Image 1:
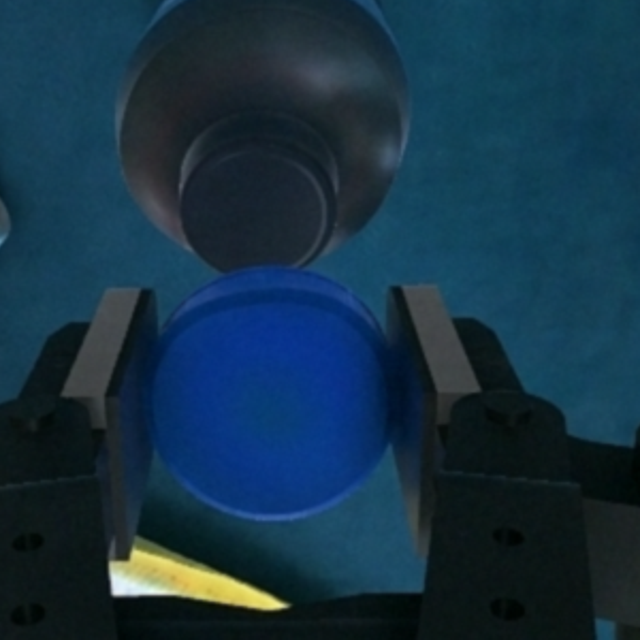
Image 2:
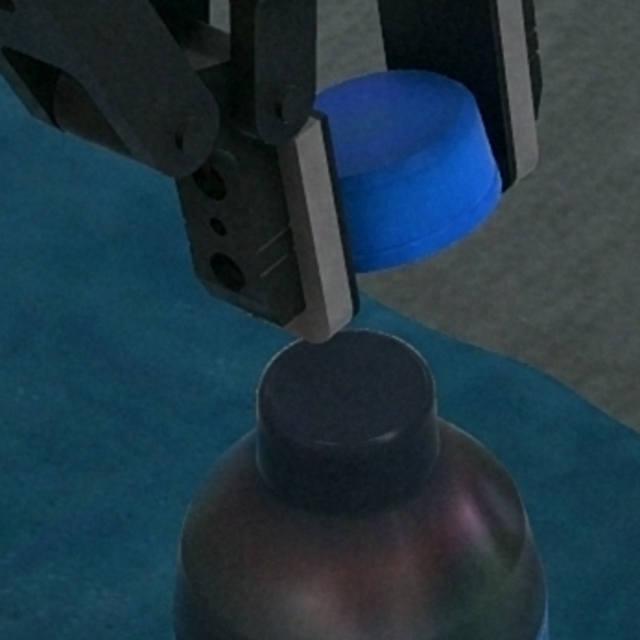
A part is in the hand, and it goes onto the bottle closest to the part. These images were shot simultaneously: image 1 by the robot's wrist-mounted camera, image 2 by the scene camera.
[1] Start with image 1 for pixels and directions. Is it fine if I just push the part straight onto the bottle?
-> Not yet. Swing the part's back end 17 degrees away from the camera, pivoting on its leading end. Shift the part 2.1 mm left and 7.8 mm towards the camera. Then slide it straight on.
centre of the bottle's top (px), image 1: (258, 216)
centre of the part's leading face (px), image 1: (271, 375)
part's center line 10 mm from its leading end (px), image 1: (272, 395)
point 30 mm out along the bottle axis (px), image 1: (257, 300)
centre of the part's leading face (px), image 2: (386, 210)
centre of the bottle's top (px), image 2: (345, 383)
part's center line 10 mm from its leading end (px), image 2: (368, 151)
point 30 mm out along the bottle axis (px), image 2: (337, 237)
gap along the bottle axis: 38.1 mm
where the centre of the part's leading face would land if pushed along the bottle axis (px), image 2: (393, 398)
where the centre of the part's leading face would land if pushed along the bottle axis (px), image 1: (270, 257)
